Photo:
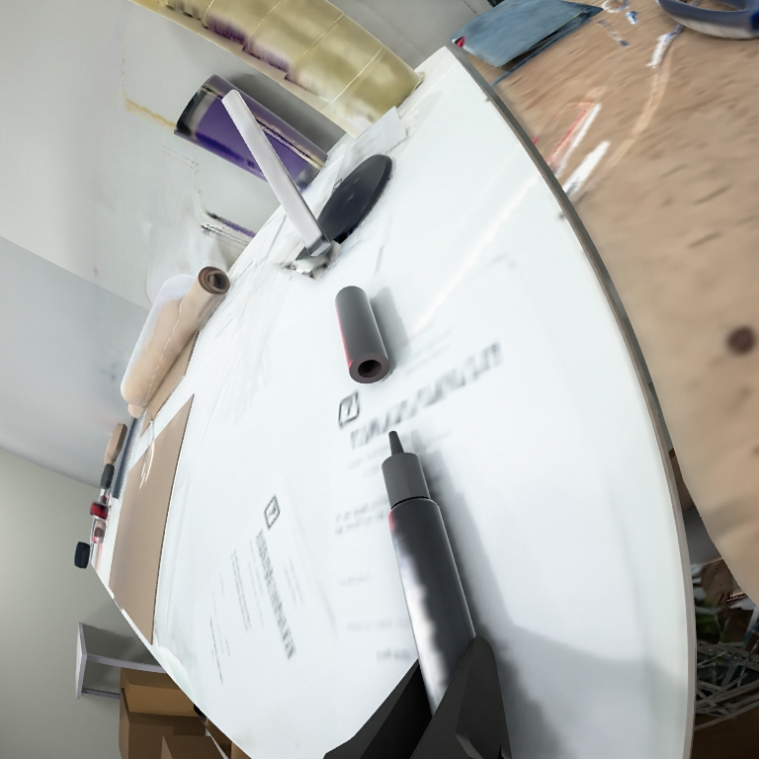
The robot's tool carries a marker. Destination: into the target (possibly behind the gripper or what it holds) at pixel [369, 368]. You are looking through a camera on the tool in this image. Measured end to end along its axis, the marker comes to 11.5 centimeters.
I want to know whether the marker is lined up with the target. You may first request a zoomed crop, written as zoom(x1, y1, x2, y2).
zoom(260, 320, 500, 560)
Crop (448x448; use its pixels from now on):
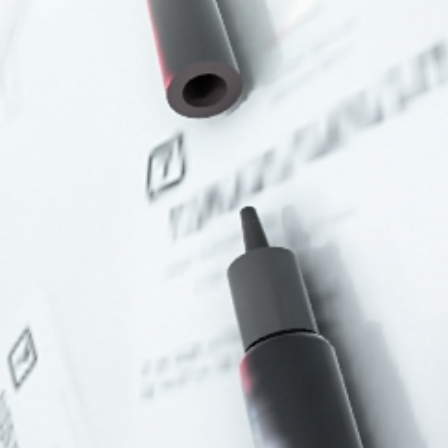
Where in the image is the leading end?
(247, 210)
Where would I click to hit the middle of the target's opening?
(204, 90)
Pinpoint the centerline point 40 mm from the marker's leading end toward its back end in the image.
(301, 424)
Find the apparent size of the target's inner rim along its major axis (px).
46 px
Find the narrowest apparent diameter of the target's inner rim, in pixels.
33 px
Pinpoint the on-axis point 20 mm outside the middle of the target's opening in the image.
(225, 167)
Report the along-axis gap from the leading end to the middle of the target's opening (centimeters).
2.9 cm
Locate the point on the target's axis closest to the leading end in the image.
(236, 206)
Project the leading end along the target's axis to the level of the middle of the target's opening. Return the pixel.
(214, 95)
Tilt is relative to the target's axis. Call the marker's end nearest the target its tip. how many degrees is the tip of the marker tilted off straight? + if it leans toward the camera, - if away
-3°
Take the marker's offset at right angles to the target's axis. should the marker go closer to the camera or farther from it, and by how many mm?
closer to the camera, 2 mm
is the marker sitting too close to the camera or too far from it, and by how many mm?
too far from the camera, 2 mm
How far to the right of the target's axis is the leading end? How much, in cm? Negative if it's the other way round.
0.2
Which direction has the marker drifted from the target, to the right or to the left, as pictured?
It has drifted to the right.
